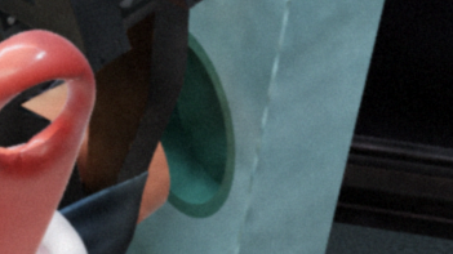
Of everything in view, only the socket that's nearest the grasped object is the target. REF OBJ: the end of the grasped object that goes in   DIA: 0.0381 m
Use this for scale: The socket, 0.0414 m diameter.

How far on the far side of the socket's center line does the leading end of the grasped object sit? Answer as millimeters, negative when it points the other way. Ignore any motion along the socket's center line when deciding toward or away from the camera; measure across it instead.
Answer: 6.3
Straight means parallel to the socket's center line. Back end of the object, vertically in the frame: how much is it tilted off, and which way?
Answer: 14°, down
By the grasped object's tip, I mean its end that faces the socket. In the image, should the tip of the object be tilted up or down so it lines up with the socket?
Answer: down
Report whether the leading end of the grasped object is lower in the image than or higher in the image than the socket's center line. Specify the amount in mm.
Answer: 1.6 mm lower
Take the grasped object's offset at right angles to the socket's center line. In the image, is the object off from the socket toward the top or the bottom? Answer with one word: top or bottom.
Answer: bottom
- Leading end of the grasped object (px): (122, 140)
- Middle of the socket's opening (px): (178, 119)
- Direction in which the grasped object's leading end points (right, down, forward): [0.77, -0.45, 0.44]
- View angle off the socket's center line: 61°
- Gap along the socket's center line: 12.7 mm
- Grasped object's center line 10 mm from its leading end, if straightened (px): (86, 150)
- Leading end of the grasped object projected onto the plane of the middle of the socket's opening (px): (168, 128)
